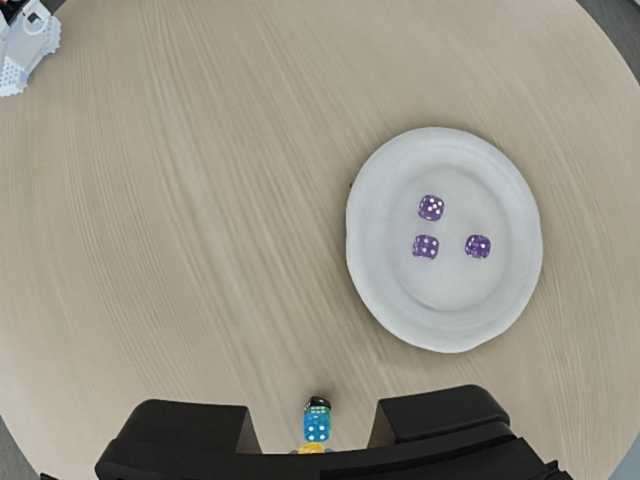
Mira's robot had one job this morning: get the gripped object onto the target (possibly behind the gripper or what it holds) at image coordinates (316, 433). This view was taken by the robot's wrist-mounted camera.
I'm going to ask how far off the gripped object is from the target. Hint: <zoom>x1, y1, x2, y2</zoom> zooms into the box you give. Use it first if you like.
<zoom>260, 380, 360, 480</zoom>
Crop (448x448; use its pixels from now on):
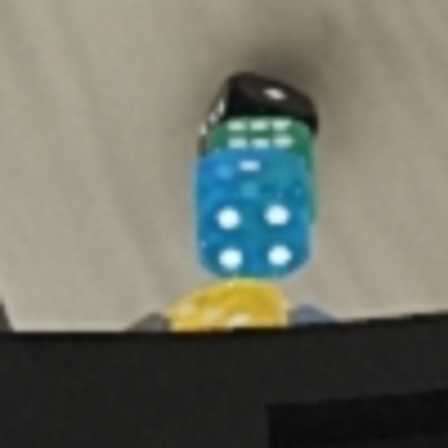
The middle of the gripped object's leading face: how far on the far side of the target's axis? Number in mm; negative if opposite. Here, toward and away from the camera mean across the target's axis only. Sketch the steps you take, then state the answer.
Leading end at (235, 328), target at (254, 237)
Gap along the axis ≈ 15.6 mm
Pushed straight on, it lands at (231, 265)
Its miss has a component of 25.9 px farther from the camera
Scale that way ≈ 6.71 px/mm
Offset = 25.9 / 6.71 = 3.9 mm
So: 3.9
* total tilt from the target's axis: 1°
